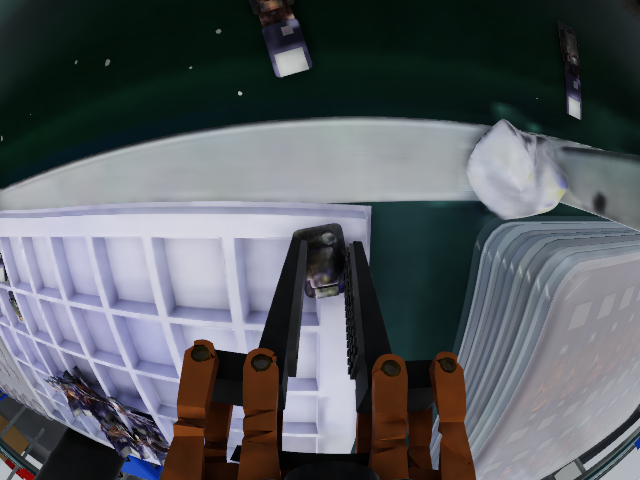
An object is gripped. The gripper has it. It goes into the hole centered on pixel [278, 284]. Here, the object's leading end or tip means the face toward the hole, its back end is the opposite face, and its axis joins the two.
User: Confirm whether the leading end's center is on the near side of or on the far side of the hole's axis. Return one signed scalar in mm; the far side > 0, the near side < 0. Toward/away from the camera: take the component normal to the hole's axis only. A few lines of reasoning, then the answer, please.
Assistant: Leading end at [323, 261], hole at [278, 284]
Gap along the axis ≈ 2.1 mm
Pushed straight in, it lands at [322, 260]
Its miss has a component of 30.4 px to the near side
Scale that way ≈ 1.65 px/mm
Offset = 30.4 / 1.65 = 18.4 mm
Answer: -18.4
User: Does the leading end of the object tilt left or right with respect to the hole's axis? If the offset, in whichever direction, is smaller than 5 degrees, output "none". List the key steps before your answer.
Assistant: Leading end at [323, 261]
10 mm back along its center line: [323, 268]
If it were straight, that would be at [323, 269]
The difference has a component of 0.3 px left
At about 2.0 px/mm, that's 0.3 / 2.0 = 0.2 mm
Its back end leans asin(0.2 / 10) = 1° that way, so its leading end points right
Answer: none
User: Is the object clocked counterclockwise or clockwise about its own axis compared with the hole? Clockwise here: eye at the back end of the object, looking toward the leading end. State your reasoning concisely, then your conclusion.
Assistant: Across its leading end, its midline runs from [299, 266] to [347, 257]
Matched to the hole, that would run from [298, 261] to [347, 261]
So it's rolled about 12° counterclockwise
Answer: Counterclockwise
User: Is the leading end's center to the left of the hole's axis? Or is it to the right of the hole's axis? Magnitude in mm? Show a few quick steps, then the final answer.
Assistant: Leading end at [323, 261], hole at [278, 284]
Gap along the axis ≈ 2.1 mm
Pushed straight in, it lands at [322, 260]
Its miss has a component of 40.9 px right
Scale that way ≈ 1.82 px/mm
Offset = 40.9 / 1.82 = 22.5 mm
Answer: Right, 22.5 mm
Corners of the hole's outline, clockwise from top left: [233, 237], [321, 238], [320, 325], [243, 323]
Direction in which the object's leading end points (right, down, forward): [0.00, -0.28, 0.96]
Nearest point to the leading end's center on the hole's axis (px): [278, 286]
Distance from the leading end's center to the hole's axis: 29.1 mm
